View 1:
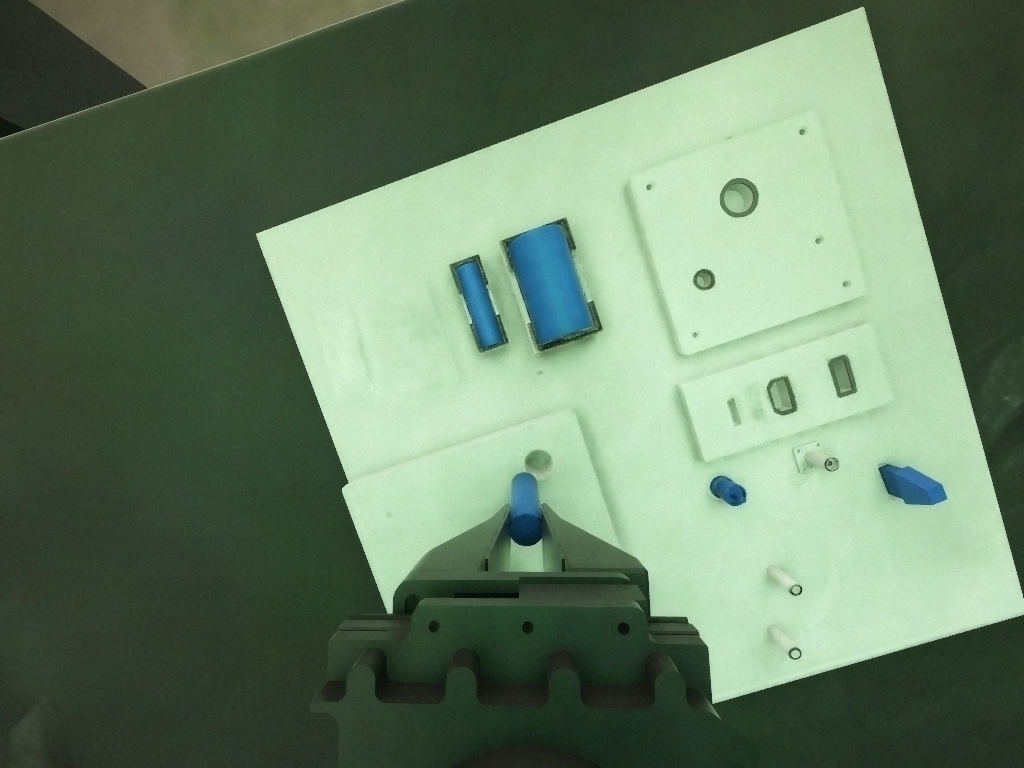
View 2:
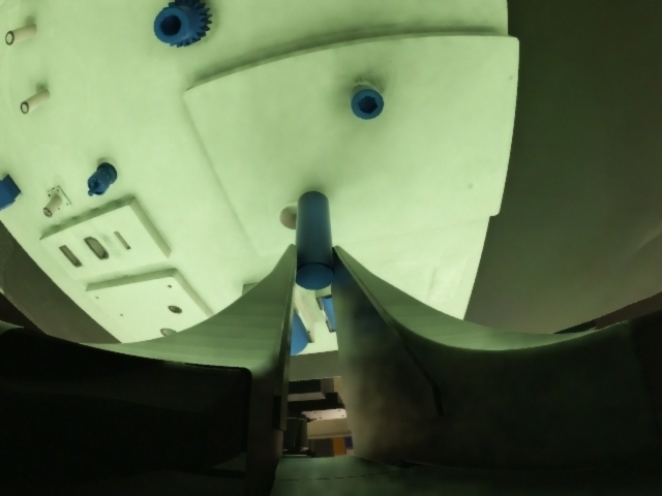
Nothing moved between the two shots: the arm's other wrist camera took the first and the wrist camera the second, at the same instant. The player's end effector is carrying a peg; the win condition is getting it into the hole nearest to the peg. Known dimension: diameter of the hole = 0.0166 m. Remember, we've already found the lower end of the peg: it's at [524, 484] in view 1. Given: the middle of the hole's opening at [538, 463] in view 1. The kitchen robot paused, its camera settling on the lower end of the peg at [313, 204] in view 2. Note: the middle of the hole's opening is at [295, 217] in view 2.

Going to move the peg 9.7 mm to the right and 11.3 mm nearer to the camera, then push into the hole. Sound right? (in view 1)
Not yet. Swing the peg's rear end 3° nearer to the camera, pivoting on its leading end. Then make that move, and slide it straight in.
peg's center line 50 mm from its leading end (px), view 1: [526, 530]
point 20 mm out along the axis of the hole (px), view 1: [540, 474]
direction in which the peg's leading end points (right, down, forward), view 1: [0.02, -0.11, 0.99]
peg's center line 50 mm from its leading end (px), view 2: [314, 277]
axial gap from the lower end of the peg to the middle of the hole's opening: 2.7 mm
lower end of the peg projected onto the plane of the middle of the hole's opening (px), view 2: [313, 200]
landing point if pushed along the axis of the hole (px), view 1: [524, 483]
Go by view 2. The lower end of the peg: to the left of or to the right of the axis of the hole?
right
